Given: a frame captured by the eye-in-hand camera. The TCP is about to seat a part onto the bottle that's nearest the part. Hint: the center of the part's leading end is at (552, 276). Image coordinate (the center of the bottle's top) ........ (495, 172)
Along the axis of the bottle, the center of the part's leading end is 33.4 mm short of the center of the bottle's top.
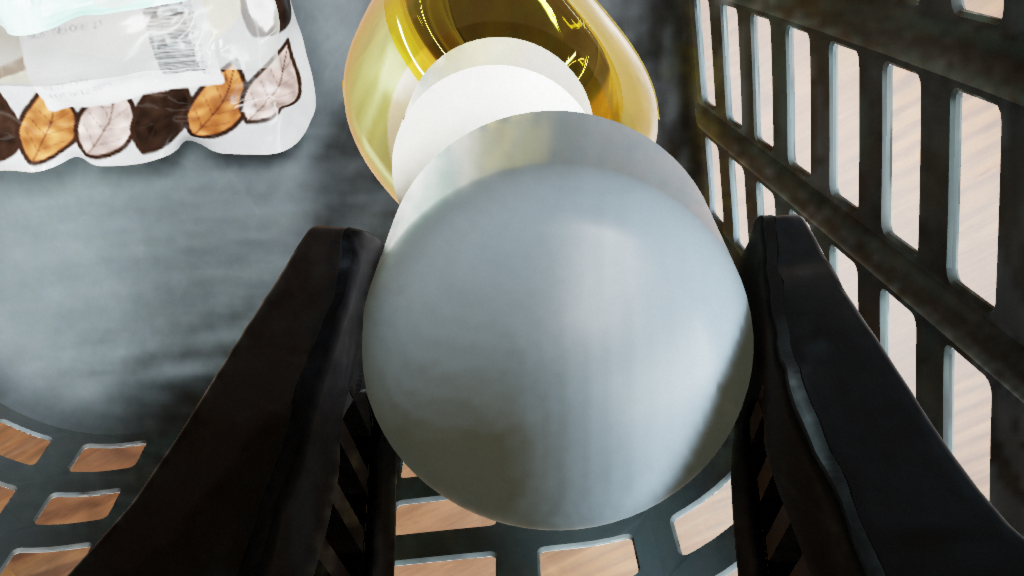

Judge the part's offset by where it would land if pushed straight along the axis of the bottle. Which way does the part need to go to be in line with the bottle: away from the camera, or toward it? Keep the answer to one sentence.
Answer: It needs to go toward the camera.
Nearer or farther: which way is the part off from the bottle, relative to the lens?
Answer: Farther
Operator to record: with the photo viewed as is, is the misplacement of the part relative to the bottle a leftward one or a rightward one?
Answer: Rightward
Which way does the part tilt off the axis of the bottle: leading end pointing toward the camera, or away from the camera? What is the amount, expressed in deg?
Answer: 0°
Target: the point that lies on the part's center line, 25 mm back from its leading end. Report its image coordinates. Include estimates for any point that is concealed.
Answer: (556, 384)
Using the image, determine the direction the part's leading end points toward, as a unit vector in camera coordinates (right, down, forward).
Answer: [0.02, -0.36, 0.93]
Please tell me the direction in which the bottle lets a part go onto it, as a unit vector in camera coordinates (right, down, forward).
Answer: [0.01, -0.36, 0.93]
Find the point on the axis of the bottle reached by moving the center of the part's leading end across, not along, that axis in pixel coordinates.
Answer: (486, 257)
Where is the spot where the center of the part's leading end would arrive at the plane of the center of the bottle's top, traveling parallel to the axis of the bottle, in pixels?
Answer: (546, 187)
